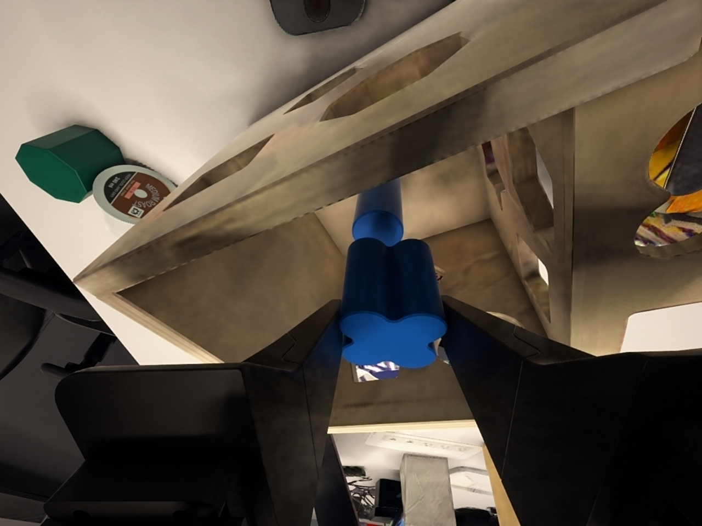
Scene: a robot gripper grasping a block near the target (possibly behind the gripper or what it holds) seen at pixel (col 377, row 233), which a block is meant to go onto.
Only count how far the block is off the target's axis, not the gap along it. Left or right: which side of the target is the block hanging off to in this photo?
right

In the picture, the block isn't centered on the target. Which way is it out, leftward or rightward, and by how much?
Rightward, 5.4 mm

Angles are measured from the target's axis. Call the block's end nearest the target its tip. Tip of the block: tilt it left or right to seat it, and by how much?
Right by 2°

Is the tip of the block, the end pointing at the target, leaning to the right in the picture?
No

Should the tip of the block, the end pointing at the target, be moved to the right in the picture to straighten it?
Yes

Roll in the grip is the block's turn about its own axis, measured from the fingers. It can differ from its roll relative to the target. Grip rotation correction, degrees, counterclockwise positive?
+3°

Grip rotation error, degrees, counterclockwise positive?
-3°

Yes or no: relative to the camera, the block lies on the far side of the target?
No

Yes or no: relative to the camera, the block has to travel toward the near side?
No
